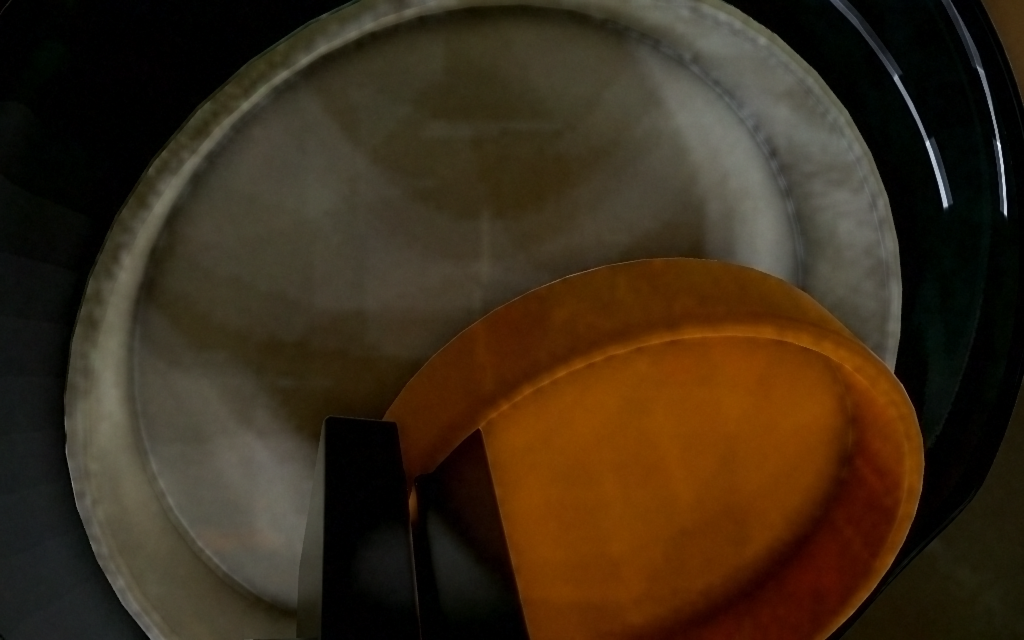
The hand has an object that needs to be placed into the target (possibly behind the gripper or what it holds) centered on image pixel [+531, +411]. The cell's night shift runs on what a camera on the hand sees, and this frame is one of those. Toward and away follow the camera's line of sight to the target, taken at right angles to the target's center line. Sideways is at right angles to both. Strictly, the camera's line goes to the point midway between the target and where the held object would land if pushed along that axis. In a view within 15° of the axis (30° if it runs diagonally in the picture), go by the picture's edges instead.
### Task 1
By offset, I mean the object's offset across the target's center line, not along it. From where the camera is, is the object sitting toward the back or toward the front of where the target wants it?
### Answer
back
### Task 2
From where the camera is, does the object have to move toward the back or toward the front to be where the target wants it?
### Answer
front
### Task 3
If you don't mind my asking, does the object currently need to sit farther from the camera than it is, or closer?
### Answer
closer
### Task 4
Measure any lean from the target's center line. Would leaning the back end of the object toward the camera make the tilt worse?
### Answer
No
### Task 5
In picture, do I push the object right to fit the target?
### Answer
No
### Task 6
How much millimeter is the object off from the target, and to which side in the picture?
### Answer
3.5 mm to the right
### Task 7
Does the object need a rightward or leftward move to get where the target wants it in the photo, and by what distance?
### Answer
Leftward, 3.5 mm
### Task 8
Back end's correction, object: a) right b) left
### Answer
a
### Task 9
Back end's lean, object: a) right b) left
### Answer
b
